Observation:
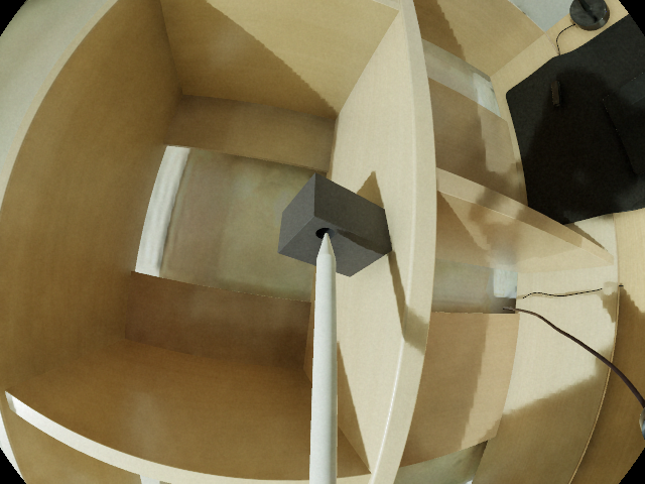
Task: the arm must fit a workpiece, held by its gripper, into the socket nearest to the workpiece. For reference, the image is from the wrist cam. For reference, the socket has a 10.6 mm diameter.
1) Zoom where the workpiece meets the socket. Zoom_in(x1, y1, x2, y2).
zoom_in(270, 170, 390, 290)
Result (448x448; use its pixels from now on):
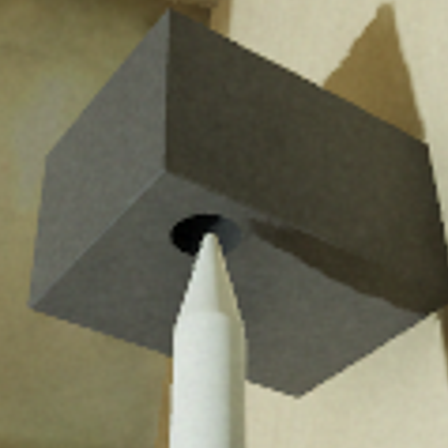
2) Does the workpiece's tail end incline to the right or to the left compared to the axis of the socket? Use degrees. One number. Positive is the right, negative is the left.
-0.7
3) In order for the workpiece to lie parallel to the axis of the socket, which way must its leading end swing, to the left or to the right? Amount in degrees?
Left, 0.7°
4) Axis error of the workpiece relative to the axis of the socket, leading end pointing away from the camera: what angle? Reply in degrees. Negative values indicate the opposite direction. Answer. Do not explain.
6.8
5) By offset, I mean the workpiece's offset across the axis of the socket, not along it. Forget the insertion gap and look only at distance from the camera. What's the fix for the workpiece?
Move it away from the camera.
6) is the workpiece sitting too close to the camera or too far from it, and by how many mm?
too close to the camera, 7.3 mm
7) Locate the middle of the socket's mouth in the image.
[206, 236]
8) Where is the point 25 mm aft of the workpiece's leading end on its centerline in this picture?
[209, 385]
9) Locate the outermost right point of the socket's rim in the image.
[242, 236]
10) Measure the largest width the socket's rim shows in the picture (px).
72 px
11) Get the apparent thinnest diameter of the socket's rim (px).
44 px
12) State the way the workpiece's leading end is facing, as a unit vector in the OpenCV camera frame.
[0.02, -0.74, 0.67]
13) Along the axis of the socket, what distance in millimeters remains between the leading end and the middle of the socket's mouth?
5.5 mm
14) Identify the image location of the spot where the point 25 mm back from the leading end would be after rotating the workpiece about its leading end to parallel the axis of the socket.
[211, 397]
